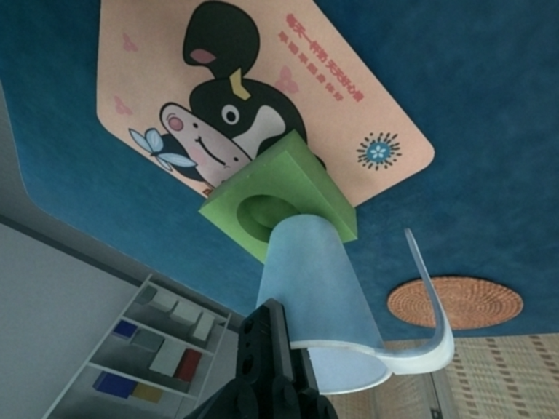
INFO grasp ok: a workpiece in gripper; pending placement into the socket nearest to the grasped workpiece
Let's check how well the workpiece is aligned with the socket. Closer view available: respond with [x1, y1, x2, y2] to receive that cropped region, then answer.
[140, 159, 400, 419]
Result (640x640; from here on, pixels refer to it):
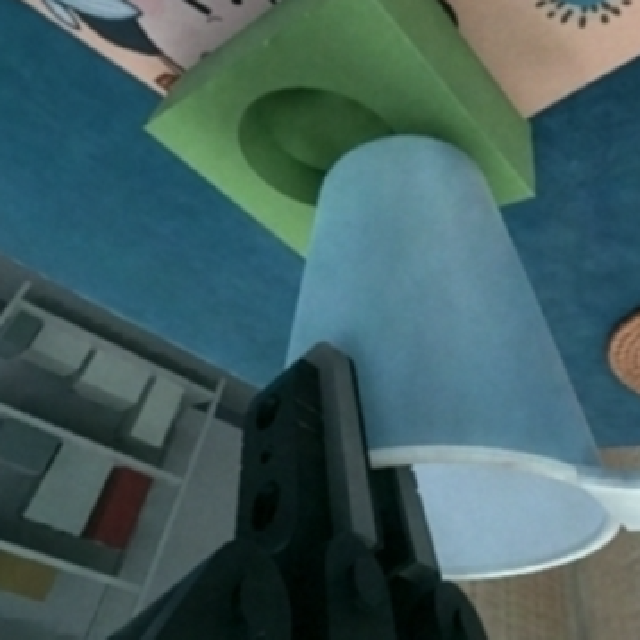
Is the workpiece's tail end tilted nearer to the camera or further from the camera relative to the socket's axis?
nearer
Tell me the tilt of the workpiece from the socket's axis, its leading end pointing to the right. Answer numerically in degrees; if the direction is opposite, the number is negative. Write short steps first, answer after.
Leading end at (402, 195)
50 mm back along its center line: (413, 313)
If it were straight, that would be at (380, 320)
The difference has a component of 28.0 px to the right
At about 3.31 px/mm, that's 28.0 / 3.31 = 8.5 mm
Its tail end leans asin(8.5 / 50) = 10° that way, so its leading end points to the left
Final answer: -10
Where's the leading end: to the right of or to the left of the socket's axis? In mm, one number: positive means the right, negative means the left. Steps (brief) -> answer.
Leading end at (402, 195), socket at (320, 155)
Gap along the axis ≈ 7.1 mm
Pushed straight in, it lands at (404, 181)
Its miss has a component of 88.8 px to the right
Scale that way ≈ 2.56 px/mm
Offset = 88.8 / 2.56 = 34.7 mm
Final answer: 34.7
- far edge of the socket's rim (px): (311, 206)
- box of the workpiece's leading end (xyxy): [323, 132, 482, 248]
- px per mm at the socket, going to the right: 2.5
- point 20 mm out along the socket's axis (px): (306, 194)
